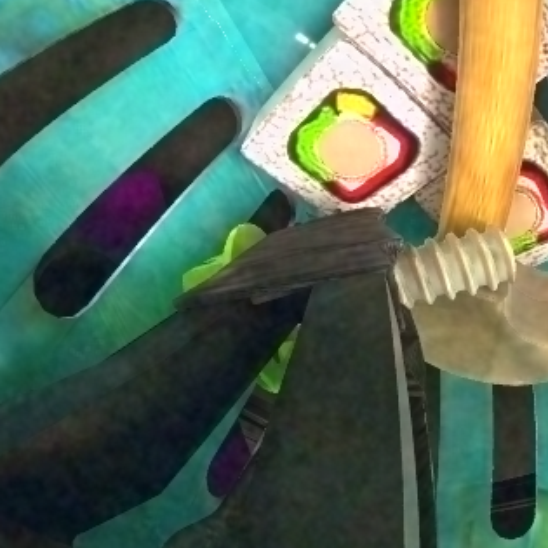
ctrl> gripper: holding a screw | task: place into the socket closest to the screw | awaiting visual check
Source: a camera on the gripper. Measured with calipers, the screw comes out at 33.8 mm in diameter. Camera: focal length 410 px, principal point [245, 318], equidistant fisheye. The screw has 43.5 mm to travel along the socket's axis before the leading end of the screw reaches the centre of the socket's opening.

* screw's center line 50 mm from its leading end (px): [462, 264]
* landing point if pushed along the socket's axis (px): [93, 333]
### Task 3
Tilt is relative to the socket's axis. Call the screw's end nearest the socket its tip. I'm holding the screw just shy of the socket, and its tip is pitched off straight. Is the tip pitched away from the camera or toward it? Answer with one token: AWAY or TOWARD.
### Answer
TOWARD
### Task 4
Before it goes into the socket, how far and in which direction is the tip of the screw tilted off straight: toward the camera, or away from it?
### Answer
9° toward the camera
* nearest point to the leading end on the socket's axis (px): [210, 287]
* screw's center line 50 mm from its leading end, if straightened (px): [468, 287]
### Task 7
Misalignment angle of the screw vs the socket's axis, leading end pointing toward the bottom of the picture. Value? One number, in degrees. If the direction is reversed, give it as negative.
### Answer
5
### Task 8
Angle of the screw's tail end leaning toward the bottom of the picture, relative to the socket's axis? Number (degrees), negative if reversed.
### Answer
-5
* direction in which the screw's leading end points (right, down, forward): [-0.89, 0.19, 0.41]
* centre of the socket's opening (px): [89, 311]
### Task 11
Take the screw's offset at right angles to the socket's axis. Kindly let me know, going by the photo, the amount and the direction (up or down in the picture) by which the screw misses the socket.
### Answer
Down, 6 mm
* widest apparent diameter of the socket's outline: 127 px
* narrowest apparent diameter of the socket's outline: 101 px
